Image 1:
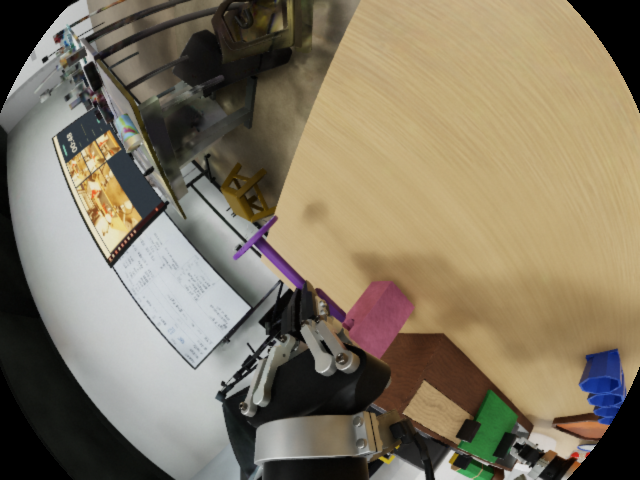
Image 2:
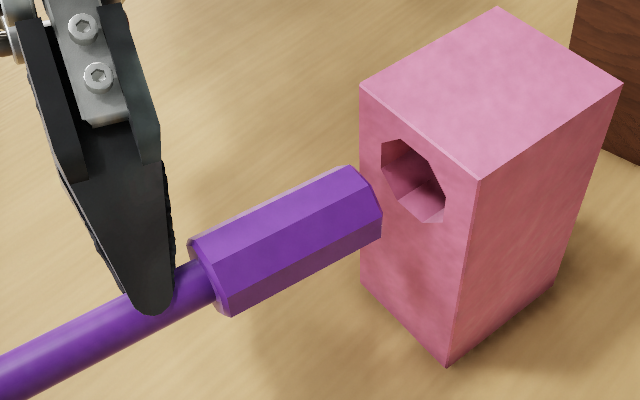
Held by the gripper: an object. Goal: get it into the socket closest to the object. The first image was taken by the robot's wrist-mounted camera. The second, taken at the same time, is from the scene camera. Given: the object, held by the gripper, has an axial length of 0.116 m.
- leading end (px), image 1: (339,320)
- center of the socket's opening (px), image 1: (346,327)
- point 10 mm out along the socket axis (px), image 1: (339,321)
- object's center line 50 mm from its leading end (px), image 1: (304,287)
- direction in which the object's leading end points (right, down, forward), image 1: [0.66, 0.72, 0.23]
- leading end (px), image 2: (362,199)
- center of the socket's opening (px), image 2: (411,182)
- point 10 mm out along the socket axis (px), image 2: (378,203)
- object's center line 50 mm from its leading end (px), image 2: (161,302)
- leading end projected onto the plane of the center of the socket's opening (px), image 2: (402,173)
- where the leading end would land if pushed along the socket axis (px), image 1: (347,327)
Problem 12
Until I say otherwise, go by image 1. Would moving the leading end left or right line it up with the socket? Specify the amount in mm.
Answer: 0 mm
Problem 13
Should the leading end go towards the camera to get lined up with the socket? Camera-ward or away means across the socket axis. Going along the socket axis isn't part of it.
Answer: no
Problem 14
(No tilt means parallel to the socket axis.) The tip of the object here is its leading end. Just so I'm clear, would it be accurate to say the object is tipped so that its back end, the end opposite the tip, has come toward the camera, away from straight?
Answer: Yes
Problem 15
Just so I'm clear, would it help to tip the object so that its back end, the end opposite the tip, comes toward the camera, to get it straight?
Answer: No
